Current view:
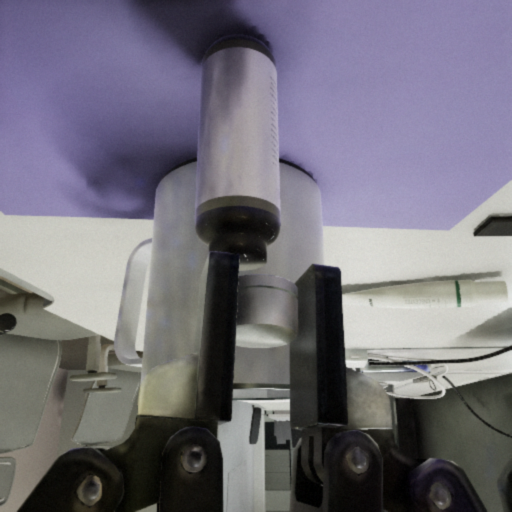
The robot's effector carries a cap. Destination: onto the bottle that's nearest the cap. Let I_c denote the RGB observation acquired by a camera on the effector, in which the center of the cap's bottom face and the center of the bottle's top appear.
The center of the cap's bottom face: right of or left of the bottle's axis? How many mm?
5.9 mm right
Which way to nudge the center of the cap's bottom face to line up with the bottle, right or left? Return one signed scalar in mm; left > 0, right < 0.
5.9
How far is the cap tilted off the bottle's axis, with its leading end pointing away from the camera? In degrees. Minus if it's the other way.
7
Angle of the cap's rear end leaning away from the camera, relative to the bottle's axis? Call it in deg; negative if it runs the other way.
-7
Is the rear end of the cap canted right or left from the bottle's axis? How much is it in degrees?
1° left
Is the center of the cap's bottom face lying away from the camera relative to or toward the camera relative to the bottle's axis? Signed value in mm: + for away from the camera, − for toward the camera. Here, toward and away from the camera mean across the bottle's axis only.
3.3
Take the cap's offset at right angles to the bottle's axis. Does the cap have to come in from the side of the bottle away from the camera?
Yes
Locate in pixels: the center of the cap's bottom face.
(258, 290)
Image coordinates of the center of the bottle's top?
(237, 261)
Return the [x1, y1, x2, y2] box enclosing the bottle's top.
[207, 251, 266, 271]
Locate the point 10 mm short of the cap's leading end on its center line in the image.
(258, 324)
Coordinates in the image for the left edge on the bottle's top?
(207, 261)
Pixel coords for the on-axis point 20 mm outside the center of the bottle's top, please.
(236, 334)
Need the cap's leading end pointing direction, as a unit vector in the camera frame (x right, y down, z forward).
[0.01, -0.89, 0.46]
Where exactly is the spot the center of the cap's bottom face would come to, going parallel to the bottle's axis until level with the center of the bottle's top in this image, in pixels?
(258, 265)
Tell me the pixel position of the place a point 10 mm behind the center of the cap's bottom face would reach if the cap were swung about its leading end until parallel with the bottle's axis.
(258, 326)
